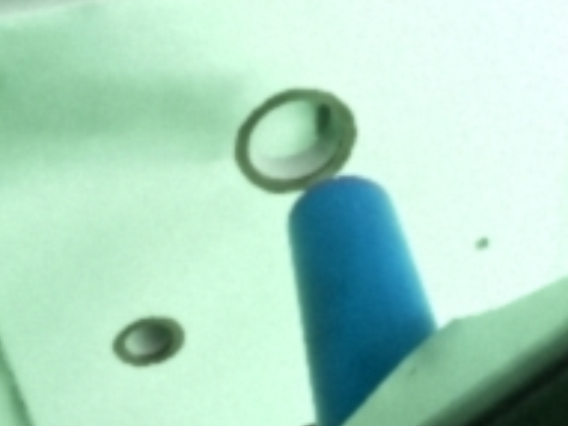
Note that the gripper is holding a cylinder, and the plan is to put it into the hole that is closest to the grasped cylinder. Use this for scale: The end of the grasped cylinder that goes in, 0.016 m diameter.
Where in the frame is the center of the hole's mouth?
(296, 142)

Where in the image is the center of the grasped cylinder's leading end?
(341, 221)

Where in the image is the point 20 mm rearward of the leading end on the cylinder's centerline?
(364, 310)

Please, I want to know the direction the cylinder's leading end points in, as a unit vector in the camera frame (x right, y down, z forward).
[-0.20, -0.42, 0.89]

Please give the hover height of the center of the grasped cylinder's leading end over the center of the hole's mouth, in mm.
28.1

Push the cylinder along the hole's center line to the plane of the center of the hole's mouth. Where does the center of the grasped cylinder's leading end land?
(292, 118)

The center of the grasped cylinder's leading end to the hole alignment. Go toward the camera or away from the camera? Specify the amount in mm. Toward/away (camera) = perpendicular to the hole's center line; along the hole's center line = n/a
5.0 mm away

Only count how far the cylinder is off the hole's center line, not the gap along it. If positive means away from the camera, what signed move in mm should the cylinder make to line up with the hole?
+5.0 mm

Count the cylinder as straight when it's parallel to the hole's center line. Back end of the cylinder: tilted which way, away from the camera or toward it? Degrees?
Toward the camera, 9.1°

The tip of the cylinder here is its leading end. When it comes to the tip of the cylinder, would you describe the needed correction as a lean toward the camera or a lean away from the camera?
Toward

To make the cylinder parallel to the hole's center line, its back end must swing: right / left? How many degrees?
6.5° right
